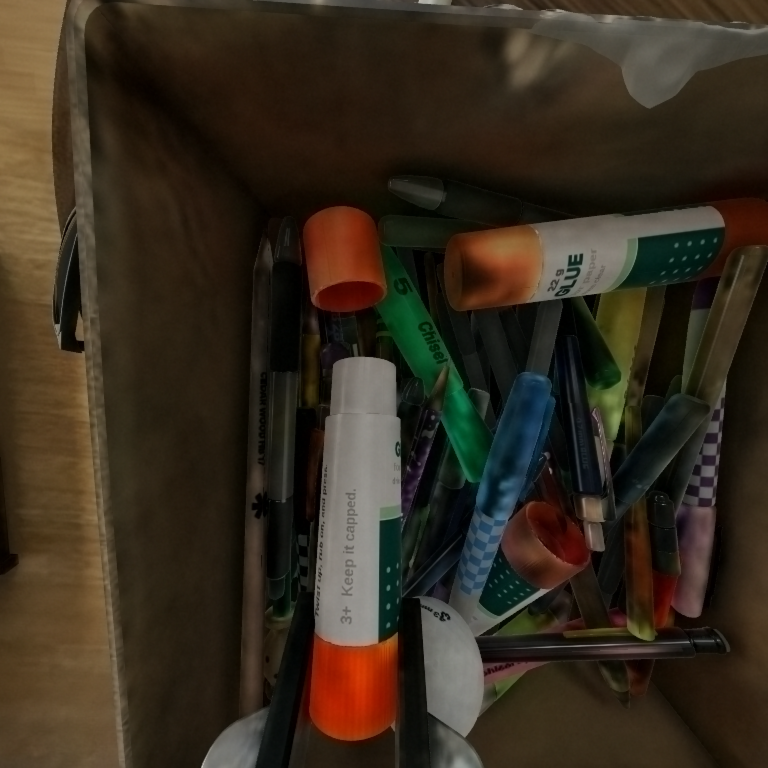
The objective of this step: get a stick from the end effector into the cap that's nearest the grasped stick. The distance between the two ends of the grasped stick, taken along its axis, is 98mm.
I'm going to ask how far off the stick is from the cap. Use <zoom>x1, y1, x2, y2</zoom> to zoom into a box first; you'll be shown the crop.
<zoom>100, 210, 570, 680</zoom>
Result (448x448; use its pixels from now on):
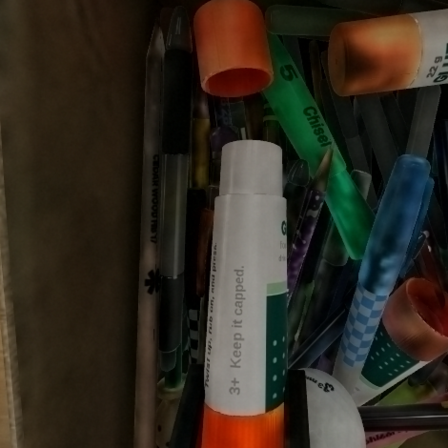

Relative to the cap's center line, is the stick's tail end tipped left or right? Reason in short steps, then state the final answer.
Leading end at (252, 150)
50 mm back along its center line: (248, 288)
If it were straight, that would be at (272, 281)
The difference has a component of 23.8 px left
At about 2.81 px/mm, that's 23.8 / 2.81 = 8.5 mm
Its tail end leans asin(8.5 / 50) = 10° that way, so its leading end points right
Answer: Left

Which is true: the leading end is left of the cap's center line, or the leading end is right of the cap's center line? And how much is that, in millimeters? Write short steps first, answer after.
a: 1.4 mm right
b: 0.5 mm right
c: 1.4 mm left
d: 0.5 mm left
Leading end at (252, 150), cap at (238, 83)
Gap along the axis ≈ 23.5 mm
Pushed straight in, it lands at (243, 93)
Its miss has a component of 3.7 px right
Scale that way ≈ 2.62 px/mm
Offset = 3.7 / 2.62 = 1.4 mm
Answer: a

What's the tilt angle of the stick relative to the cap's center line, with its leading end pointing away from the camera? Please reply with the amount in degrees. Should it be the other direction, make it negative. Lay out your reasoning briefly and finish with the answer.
If it were straight, the stick would be seen about 80° from end-on
It's seen about 71° from end-on
Its tail end leans 80 - 71 = 9° closer to the camera, so its leading end points farther from the camera
Answer: 9

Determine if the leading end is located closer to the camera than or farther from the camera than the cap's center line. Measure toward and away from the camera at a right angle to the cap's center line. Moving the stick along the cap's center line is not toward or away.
Farther

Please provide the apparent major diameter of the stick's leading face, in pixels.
60 px

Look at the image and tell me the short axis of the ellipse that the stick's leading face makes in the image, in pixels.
19 px

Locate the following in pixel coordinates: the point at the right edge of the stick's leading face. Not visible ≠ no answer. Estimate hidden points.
(282, 151)

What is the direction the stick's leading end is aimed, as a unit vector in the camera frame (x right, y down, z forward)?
[0.01, -0.96, 0.27]

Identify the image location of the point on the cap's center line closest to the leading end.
(247, 146)

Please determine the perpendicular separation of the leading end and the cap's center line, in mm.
10.2 mm
